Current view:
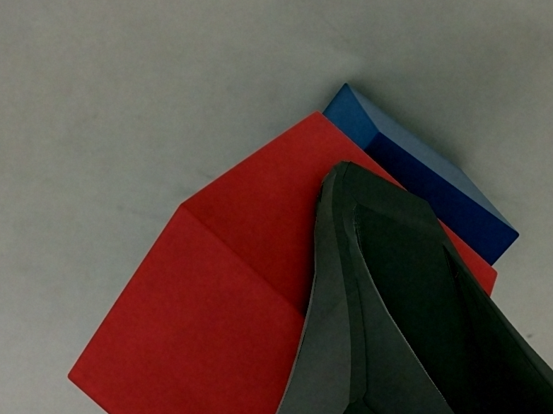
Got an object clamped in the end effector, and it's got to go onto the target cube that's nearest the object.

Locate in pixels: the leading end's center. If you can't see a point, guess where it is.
(340, 262)
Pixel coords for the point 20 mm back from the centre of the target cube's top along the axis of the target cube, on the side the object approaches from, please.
(411, 301)
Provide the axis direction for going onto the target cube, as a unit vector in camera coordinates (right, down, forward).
[-0.15, -0.46, 0.88]
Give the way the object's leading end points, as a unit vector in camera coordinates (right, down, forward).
[0.36, -0.43, 0.83]
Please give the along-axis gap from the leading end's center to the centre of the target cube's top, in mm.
19 mm
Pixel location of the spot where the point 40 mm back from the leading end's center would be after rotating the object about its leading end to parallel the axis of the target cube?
(375, 376)
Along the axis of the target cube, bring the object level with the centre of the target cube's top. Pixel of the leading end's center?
(328, 226)
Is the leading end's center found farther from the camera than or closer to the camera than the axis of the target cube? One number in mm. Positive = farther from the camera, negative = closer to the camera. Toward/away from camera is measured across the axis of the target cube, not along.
-16
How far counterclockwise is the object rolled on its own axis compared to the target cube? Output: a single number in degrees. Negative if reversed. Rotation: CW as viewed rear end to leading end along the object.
+0.6
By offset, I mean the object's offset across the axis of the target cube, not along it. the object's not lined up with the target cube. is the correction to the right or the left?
to the right
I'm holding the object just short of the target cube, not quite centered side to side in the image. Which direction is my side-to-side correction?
Rightward.
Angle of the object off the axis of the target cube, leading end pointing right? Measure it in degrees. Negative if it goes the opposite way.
+27.9
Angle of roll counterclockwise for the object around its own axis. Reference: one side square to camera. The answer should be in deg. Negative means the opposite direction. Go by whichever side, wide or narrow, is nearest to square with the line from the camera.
-5.1
